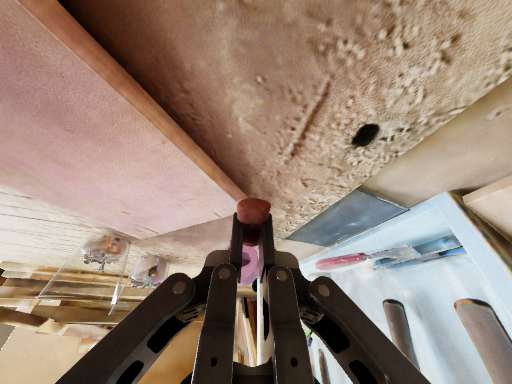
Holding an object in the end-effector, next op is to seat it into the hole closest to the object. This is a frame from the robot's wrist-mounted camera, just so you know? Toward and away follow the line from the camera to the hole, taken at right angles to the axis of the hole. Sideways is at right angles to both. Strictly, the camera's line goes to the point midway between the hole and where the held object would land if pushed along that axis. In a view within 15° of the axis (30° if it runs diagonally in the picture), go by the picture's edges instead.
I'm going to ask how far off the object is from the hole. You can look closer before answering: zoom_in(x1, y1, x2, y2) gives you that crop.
zoom_in(200, 190, 330, 320)
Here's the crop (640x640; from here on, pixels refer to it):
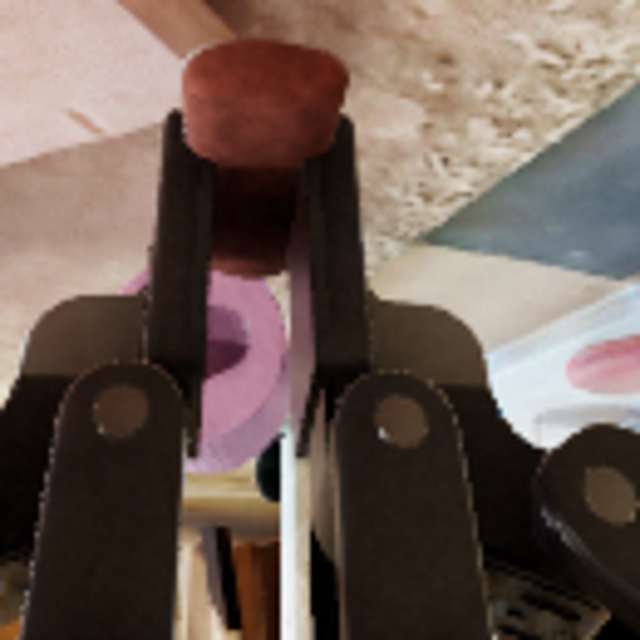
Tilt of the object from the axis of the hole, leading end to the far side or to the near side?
Near side
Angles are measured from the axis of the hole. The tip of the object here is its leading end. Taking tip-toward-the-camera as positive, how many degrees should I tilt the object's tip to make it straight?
-5 degrees
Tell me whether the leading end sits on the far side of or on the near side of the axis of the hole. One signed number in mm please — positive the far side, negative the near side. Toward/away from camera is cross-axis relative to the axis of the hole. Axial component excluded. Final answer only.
-9.5
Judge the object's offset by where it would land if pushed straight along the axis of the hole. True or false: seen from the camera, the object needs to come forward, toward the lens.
False
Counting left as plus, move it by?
14.1 mm
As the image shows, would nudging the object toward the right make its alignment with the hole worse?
Yes
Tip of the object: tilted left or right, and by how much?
Left by 10°
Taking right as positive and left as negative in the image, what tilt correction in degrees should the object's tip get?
10°
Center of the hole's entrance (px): (191, 341)
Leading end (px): (247, 245)
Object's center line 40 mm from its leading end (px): (266, 69)
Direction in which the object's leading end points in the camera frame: [-0.08, 0.70, 0.71]
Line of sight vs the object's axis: 30 deg
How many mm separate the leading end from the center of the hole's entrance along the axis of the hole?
Can't tell exactly from this far: about 53 to 74 mm. A closer look would settle it.
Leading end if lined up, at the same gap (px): (139, 223)
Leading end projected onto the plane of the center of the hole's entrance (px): (272, 359)
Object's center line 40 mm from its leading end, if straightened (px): (216, 107)
